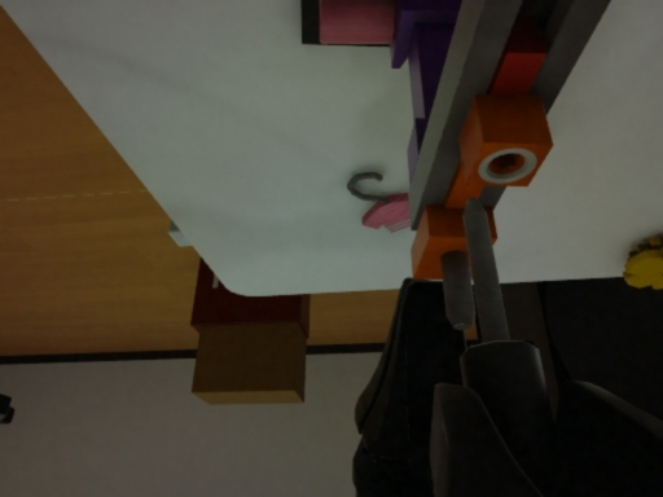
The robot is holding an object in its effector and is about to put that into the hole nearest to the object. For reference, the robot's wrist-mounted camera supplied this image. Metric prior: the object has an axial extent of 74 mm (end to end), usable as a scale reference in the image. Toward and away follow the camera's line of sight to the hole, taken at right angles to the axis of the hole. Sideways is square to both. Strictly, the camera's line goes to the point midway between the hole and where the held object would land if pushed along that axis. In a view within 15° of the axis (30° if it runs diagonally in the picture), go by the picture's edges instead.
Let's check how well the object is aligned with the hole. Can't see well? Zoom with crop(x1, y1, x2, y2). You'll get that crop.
crop(340, 80, 560, 300)
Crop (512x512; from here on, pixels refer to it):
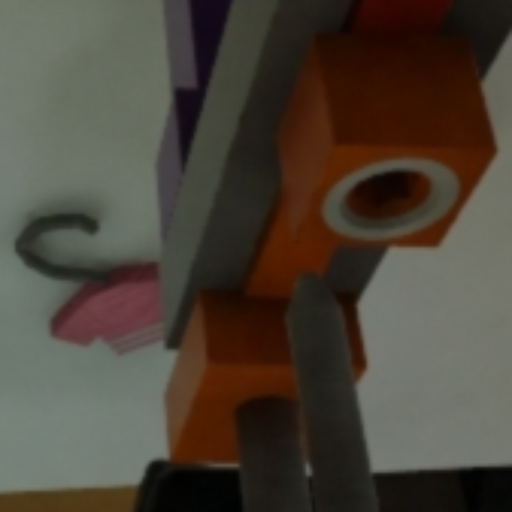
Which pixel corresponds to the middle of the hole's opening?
[389, 200]
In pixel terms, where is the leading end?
[307, 274]
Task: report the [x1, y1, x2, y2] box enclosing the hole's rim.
[343, 173, 436, 227]
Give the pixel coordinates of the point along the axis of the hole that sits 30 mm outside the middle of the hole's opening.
[436, 433]
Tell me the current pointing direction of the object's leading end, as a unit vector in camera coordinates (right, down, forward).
[-0.03, -0.90, 0.44]
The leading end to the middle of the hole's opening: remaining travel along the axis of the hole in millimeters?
9 mm
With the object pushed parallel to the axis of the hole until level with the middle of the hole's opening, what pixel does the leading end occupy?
[296, 207]
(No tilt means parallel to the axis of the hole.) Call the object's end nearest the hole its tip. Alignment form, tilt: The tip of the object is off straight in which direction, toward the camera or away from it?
The tip is off straight by 4° toward the camera.
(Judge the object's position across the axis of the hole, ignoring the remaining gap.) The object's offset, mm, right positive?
-10 mm
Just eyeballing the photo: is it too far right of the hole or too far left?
It's too far left.
